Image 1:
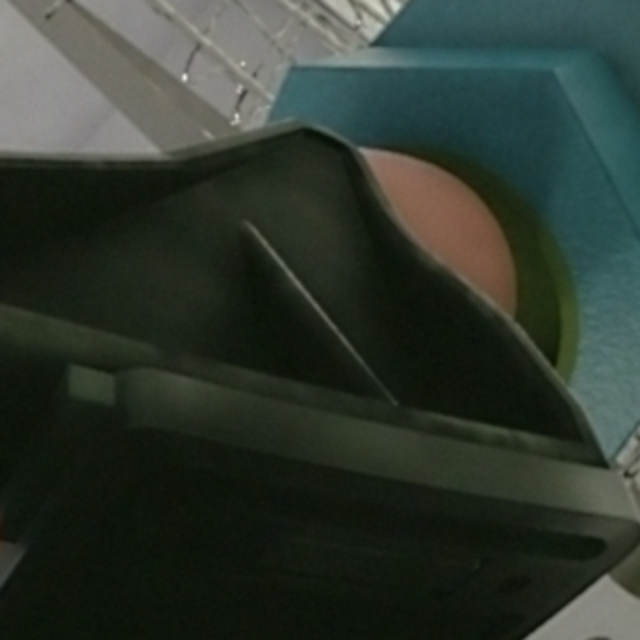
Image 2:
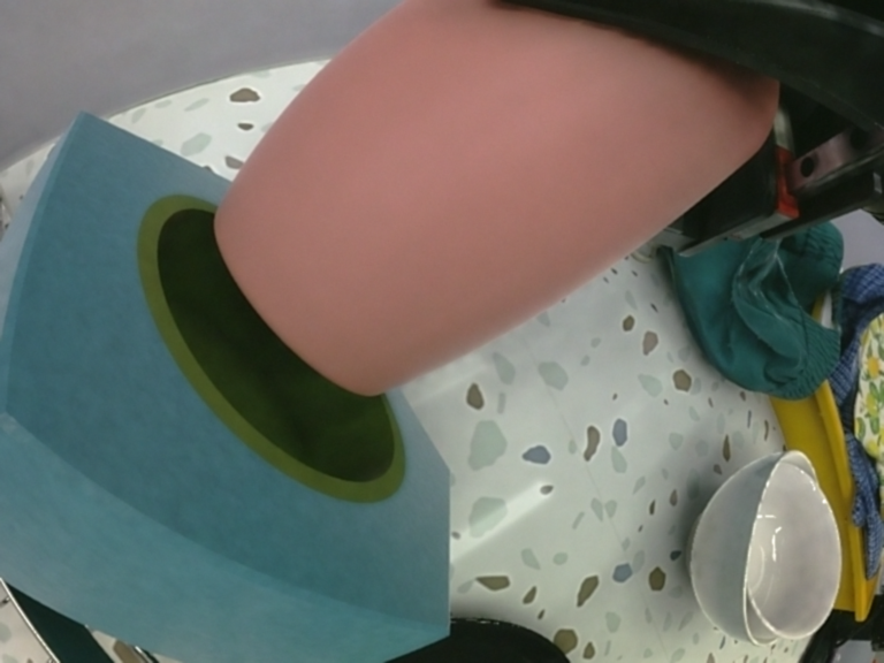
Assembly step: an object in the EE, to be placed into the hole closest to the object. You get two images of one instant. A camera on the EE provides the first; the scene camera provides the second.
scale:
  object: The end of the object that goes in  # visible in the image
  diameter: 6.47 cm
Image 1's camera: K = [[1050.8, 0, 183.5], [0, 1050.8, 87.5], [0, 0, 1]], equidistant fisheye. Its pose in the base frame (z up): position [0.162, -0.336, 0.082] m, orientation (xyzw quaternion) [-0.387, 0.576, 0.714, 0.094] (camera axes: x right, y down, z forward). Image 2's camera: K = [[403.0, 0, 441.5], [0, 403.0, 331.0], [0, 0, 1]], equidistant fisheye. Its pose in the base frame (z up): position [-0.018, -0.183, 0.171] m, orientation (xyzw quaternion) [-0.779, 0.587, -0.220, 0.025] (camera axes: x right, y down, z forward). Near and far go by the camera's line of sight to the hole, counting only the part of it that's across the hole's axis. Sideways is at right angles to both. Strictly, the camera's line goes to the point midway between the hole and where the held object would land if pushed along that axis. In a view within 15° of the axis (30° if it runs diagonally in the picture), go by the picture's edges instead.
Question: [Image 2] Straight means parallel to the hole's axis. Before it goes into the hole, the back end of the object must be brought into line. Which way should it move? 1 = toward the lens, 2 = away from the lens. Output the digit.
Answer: 1
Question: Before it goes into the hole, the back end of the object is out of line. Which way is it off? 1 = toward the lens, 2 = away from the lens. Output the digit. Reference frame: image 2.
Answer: 2
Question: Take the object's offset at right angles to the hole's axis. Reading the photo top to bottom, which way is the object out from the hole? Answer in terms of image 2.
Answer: Toward the top
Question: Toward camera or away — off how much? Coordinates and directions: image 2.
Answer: 7.8 mm away from the camera.
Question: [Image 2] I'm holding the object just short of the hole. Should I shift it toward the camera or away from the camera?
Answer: I should shift it toward the camera.
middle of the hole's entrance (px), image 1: (418, 312)
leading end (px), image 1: (405, 278)
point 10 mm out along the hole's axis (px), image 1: (396, 327)
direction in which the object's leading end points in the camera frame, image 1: [0.64, -0.10, 0.76]
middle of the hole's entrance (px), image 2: (290, 333)
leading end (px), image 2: (299, 300)
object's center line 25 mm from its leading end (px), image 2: (389, 223)
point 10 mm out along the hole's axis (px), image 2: (328, 302)
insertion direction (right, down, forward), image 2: [-0.80, 0.60, 0.07]
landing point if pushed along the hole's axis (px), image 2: (288, 310)
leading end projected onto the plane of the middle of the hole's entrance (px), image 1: (412, 274)
